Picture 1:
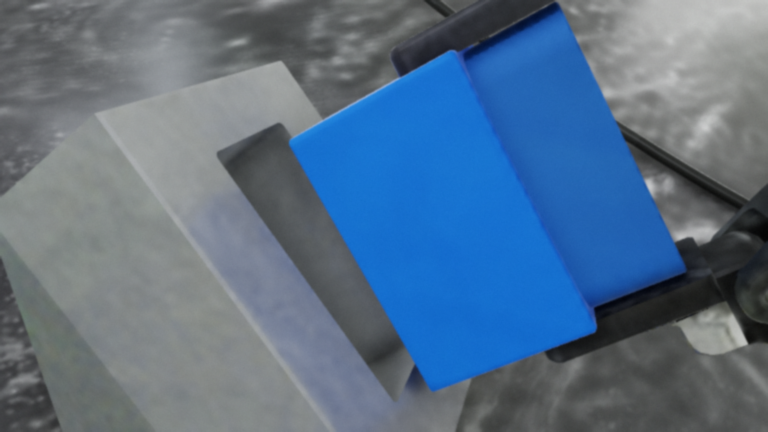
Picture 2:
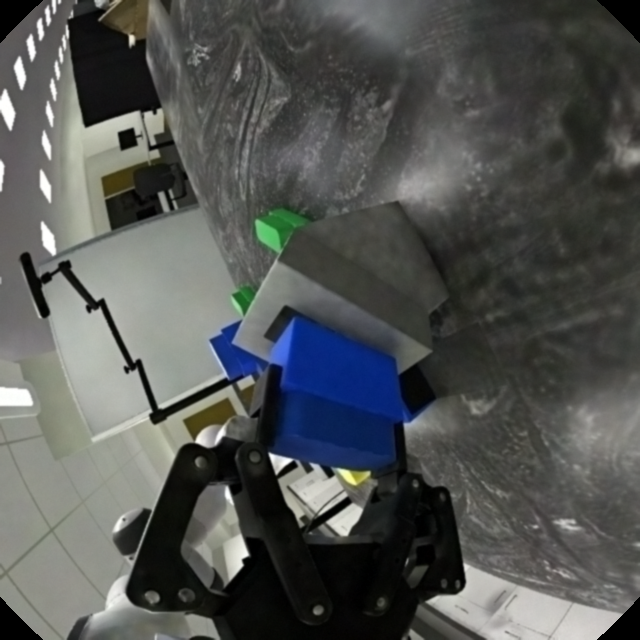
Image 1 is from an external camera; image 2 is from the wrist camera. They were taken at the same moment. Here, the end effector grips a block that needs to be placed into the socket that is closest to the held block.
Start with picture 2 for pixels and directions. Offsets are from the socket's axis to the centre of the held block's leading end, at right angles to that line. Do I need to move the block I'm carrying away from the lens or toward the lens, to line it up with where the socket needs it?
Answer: I need to move it away from the lens.
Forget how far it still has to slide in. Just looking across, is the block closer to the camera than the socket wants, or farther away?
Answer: closer
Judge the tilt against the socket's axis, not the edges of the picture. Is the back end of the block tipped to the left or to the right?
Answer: right
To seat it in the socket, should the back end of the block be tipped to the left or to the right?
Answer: left
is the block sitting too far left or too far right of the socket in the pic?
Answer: too far right
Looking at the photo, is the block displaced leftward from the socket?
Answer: No
